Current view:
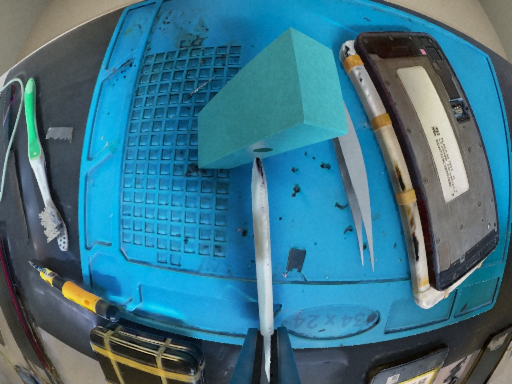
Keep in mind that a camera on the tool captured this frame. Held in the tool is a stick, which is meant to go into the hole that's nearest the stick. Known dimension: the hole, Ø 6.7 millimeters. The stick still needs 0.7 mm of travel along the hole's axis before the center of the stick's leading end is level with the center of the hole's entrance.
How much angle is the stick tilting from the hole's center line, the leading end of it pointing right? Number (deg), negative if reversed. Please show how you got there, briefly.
Leading end at (257, 157)
50 mm back along its center line: (264, 282)
If it were straight, that would be at (265, 289)
The difference has a component of 0.4 px left
At about 2.52 px/mm, that's 0.4 / 2.52 = 0.2 mm
Its rear end leans asin(0.2 / 50) = 0° that way
Final answer: 0
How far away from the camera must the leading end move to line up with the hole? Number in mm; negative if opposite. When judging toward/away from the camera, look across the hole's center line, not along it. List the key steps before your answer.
Leading end at (257, 157), hole at (262, 150)
Gap along the axis ≈ 0.7 mm
Pushed straight in, it lands at (257, 155)
Its miss has a component of 5.1 px farther from the camera
Scale that way ≈ 0.56 px/mm
Offset = 5.1 / 0.56 = 9.1 mm
Final answer: -9.1
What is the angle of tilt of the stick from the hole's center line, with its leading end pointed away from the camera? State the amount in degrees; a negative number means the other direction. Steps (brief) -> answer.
If it were straight, the stick would be seen about 80° from end-on
It's seen about 87° from end-on
Its rear end leans 87 - 80 = 7° farther from the camera, so its leading end points closer to the camera
Final answer: -7
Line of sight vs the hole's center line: 78°
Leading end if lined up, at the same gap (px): (263, 152)
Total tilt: 7°
